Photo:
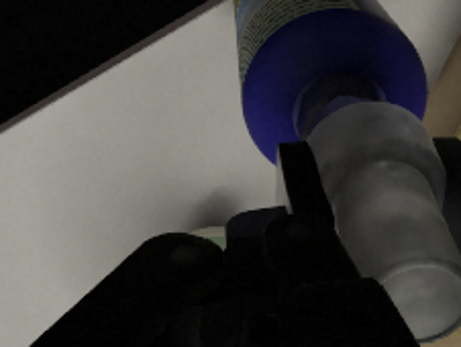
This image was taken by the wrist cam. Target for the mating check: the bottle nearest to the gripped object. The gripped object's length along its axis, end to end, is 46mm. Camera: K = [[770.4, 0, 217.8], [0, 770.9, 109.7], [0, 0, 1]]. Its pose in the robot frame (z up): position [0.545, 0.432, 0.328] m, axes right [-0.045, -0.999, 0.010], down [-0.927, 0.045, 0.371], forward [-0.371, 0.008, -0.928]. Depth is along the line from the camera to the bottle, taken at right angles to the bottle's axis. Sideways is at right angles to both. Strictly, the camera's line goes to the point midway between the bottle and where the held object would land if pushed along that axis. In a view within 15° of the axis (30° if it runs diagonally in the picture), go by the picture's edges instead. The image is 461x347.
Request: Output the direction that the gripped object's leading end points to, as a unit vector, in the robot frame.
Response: [0.12, 0.01, -0.99]
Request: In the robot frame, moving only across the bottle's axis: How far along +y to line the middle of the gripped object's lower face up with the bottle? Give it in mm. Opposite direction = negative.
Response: 0
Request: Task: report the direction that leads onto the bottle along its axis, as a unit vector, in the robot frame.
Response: [0.00, 0.00, -1.00]
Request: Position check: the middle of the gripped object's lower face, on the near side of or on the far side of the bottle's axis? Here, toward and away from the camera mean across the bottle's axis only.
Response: Near side
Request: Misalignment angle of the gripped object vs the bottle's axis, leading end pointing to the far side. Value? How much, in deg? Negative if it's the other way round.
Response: -6
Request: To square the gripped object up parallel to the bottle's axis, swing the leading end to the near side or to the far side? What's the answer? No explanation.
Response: Far side
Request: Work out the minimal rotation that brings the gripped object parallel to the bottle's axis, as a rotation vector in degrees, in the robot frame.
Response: [-1, 7, 0]
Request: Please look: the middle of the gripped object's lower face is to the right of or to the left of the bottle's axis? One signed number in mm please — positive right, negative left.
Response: 1
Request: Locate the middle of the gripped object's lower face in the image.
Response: (366, 158)
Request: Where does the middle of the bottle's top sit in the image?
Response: (348, 133)
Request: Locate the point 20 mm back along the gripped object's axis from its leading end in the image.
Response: (386, 213)
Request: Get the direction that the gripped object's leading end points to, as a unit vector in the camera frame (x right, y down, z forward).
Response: [-0.02, -0.48, 0.88]
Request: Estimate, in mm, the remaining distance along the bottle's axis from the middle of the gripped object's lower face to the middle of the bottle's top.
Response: 21 mm
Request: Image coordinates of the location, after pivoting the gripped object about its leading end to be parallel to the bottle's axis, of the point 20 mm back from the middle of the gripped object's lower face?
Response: (385, 203)
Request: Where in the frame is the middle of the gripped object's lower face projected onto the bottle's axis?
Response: (364, 171)
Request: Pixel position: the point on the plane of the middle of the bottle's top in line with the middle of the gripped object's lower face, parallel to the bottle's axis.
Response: (349, 121)
